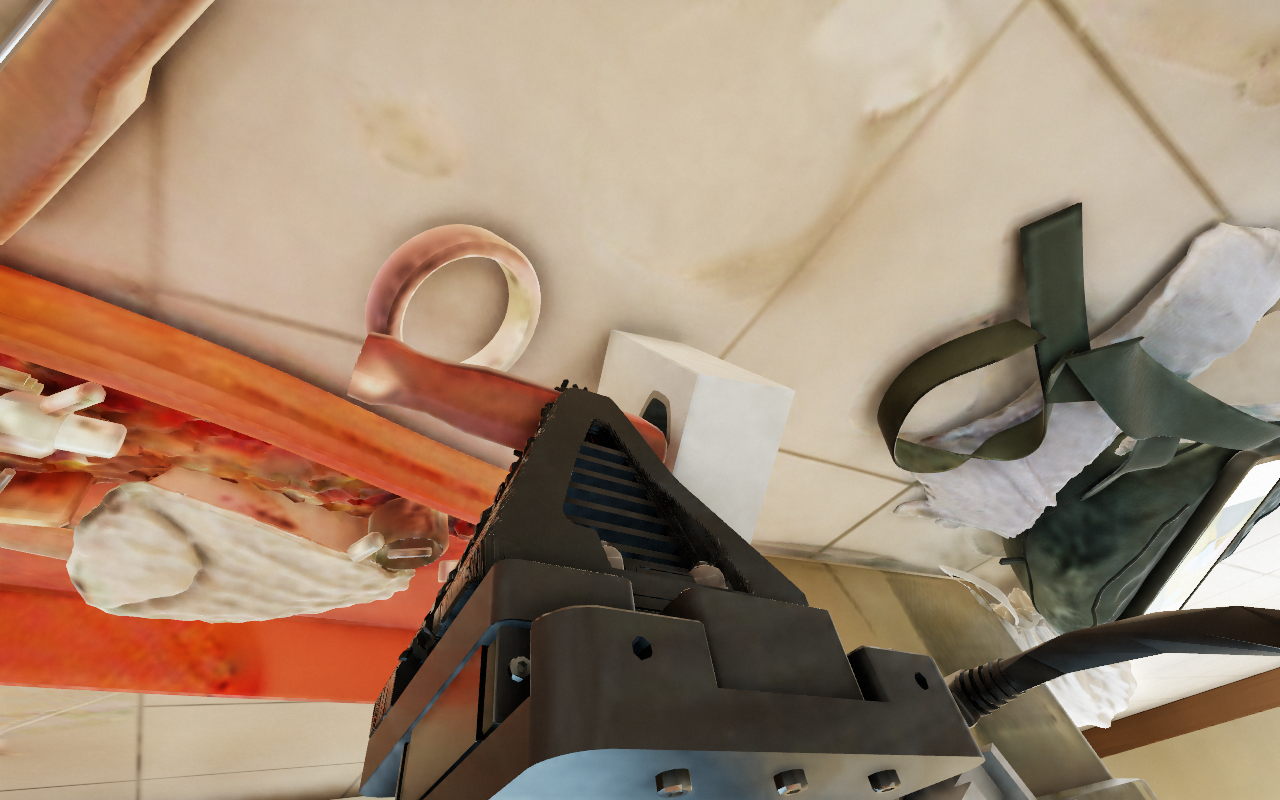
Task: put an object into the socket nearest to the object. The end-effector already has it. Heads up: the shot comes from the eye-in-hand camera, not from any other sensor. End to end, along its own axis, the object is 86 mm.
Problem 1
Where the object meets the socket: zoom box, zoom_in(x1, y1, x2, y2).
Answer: zoom_in(420, 310, 770, 660)
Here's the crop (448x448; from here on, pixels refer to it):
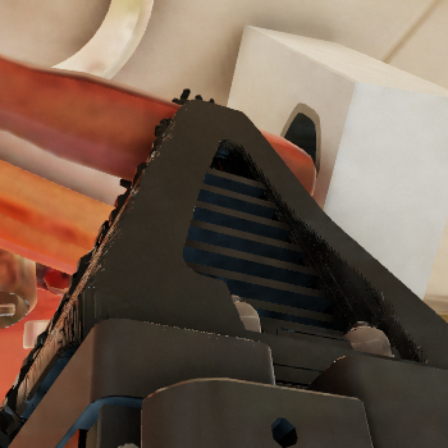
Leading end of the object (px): (306, 187)
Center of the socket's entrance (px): (297, 153)
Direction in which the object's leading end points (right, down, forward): [0.87, 0.31, 0.39]
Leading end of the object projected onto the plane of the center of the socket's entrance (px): (311, 188)
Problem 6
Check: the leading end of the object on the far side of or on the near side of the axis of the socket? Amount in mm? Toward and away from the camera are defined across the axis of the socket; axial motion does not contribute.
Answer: 9.7 mm to the near side
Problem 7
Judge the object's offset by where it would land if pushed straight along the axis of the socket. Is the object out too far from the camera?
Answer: No
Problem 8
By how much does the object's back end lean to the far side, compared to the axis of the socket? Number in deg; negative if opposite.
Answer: -1
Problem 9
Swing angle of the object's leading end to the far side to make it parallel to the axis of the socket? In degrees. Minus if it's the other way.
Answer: -1
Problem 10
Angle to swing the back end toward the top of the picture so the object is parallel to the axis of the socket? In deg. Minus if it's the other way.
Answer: -10
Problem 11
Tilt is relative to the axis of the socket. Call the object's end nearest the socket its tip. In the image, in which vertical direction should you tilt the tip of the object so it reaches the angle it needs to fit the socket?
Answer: Up
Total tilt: 10°
